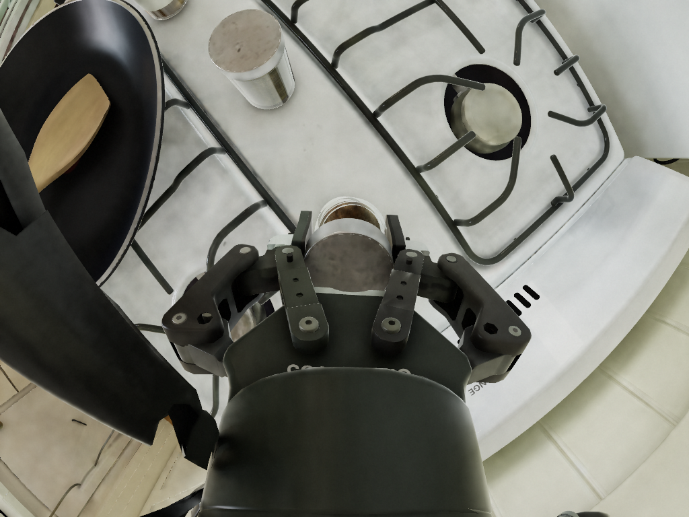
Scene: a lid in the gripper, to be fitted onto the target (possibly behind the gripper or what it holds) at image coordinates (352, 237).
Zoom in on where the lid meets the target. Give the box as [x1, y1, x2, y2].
[250, 150, 430, 330]
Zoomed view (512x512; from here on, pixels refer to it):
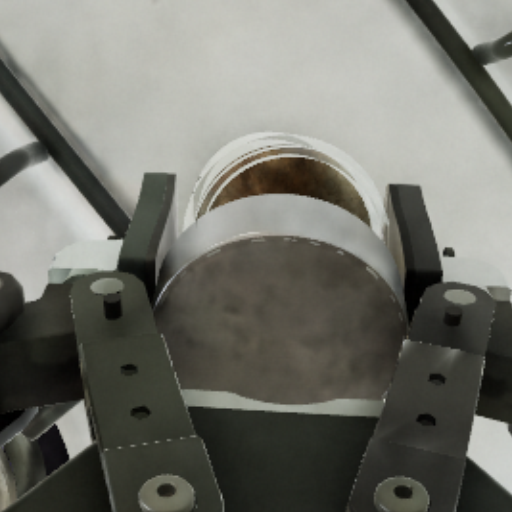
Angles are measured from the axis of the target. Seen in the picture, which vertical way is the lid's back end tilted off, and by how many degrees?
Down, 23.2°
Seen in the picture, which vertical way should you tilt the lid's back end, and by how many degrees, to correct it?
Up, 23.2°
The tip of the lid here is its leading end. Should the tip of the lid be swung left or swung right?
It should be swung left.
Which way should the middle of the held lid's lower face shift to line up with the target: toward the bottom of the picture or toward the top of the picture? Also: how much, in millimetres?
Up, 8.2 mm
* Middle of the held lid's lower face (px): (279, 301)
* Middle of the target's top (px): (292, 248)
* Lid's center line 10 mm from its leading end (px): (278, 334)
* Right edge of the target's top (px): (393, 248)
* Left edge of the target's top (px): (190, 249)
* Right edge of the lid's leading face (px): (401, 305)
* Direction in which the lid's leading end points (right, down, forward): [0.02, -0.57, 0.82]
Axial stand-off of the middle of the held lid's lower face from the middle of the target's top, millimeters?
Unclear from nearly end-on: probably 0 to 18 mm. A look from the side would settle it.
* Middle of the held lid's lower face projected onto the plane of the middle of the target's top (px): (275, 290)
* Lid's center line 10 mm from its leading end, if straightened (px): (282, 313)
